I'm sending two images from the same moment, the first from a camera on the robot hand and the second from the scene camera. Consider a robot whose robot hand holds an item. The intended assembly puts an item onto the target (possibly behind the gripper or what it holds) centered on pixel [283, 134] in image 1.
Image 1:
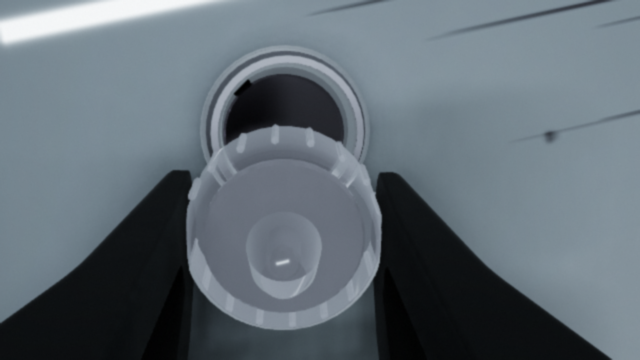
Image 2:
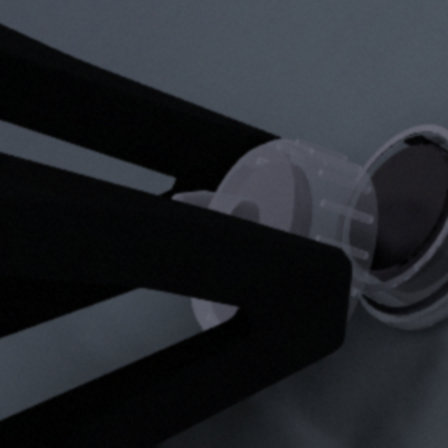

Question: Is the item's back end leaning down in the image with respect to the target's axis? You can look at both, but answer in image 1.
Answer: Yes

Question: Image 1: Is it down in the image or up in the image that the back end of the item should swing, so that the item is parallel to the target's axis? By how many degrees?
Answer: Up, 10.7°

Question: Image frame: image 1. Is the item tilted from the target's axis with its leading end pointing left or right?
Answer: Right

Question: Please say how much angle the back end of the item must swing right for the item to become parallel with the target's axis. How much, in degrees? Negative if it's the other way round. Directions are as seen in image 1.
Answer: +3.4

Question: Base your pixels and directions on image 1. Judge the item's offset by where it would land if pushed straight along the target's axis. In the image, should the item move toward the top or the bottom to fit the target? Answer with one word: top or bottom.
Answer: top

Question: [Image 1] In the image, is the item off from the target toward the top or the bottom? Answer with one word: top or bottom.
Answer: bottom

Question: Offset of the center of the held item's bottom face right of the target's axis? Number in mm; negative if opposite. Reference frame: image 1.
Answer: -0.2
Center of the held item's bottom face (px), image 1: (284, 215)
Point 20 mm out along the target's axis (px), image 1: (292, 142)
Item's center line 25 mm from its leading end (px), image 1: (283, 283)
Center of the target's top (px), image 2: (395, 205)
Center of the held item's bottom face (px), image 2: (318, 264)
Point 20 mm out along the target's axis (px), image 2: (291, 144)
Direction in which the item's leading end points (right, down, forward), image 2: [0.84, 0.32, 0.43]
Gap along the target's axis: 3.7 mm
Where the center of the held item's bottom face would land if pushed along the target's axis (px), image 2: (337, 275)
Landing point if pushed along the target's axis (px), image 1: (282, 212)

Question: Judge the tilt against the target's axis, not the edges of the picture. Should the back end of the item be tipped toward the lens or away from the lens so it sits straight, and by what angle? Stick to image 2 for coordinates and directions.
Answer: Toward the lens, 6.4°

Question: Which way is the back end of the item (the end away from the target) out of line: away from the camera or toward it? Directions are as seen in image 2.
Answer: Away from the camera
